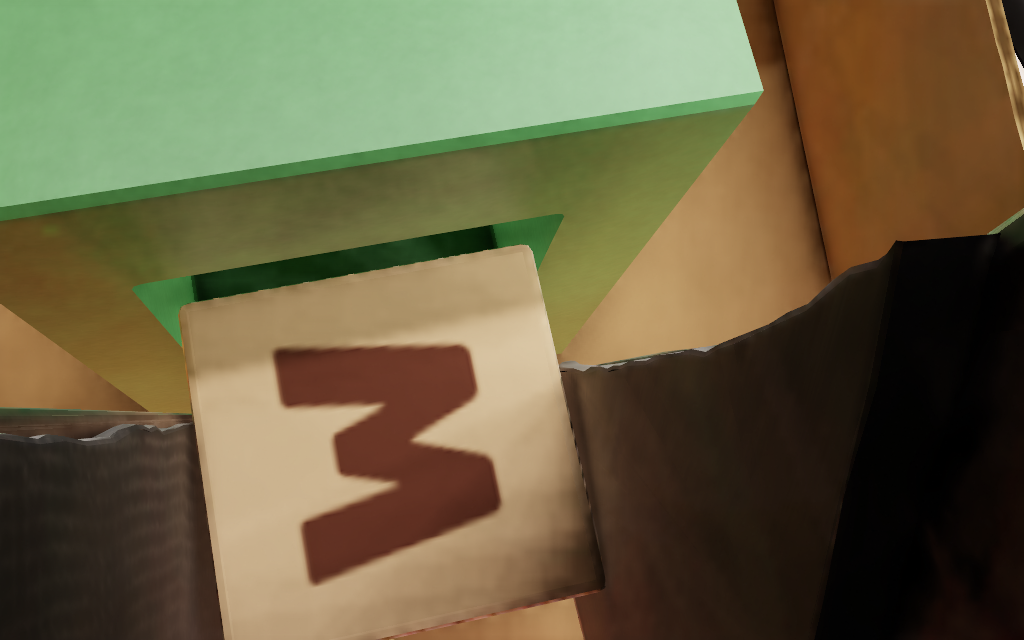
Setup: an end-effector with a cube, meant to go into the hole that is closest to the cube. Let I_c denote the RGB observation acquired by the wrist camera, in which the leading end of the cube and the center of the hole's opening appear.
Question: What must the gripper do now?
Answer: Roll the cube 3 degrees clockwise, as seen from its rear end. Then push it straight in.

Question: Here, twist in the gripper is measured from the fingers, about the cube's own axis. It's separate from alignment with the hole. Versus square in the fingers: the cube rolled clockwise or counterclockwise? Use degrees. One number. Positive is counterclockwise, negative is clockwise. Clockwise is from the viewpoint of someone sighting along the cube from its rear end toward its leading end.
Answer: 0

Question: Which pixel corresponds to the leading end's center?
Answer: (368, 316)

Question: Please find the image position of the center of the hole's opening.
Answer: (360, 306)

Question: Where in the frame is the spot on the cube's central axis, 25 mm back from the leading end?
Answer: (415, 571)

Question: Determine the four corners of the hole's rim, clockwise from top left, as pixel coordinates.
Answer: (128, 286), (566, 212), (512, 320), (207, 377)

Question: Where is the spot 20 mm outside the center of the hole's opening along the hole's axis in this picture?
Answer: (399, 506)

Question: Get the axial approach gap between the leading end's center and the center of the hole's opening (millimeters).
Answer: 1 mm

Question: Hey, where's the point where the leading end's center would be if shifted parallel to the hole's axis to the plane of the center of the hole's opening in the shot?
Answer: (365, 305)

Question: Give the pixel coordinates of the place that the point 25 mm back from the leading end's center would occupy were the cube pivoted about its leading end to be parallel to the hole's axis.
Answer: (417, 571)
